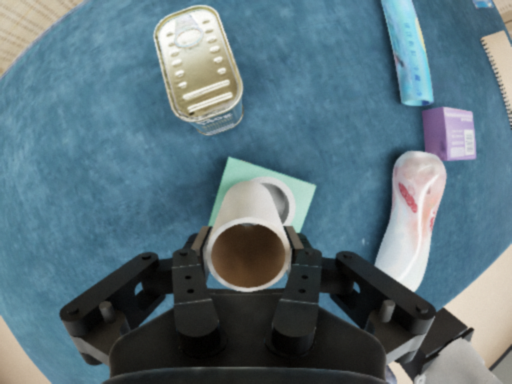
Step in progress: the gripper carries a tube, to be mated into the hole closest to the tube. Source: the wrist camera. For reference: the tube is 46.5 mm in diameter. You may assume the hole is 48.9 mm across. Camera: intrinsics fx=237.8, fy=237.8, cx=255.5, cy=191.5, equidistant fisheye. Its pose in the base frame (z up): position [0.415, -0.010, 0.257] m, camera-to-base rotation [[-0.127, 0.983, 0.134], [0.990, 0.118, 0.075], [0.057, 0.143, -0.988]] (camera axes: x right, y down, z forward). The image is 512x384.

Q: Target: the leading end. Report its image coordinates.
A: [248, 205]

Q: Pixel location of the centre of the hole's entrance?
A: [264, 208]

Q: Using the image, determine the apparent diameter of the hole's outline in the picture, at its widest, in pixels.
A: 51 px

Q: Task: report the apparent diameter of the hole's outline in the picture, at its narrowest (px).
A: 49 px

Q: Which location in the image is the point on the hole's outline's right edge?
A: [289, 208]

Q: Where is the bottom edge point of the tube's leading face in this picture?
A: [248, 229]

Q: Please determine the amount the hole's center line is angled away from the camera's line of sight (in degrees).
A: 13°

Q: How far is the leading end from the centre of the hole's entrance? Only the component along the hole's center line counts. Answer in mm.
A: Unclear from nearly end-on: roughly 0 to 12 mm. A side view would settle it.

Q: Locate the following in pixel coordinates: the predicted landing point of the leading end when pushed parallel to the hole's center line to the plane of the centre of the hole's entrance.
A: [247, 204]

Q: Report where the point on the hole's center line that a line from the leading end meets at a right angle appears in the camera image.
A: [264, 210]

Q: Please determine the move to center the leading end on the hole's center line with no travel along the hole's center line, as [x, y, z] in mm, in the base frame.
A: [2.1, 16.0, 0.0]

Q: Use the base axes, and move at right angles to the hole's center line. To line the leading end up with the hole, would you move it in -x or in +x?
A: +x

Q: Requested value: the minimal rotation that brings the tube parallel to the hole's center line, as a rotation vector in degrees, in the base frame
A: [-1, -5, 0]

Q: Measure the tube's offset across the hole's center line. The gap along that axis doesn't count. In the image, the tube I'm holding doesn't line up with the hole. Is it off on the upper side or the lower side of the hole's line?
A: upper

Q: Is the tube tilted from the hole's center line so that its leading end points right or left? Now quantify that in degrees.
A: right, 1°

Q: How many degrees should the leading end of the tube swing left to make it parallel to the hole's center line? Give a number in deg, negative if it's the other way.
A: +1

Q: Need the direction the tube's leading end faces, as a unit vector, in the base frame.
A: [-0.09, 0.01, -1.00]

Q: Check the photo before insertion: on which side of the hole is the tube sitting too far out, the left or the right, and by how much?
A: The left, 16 mm
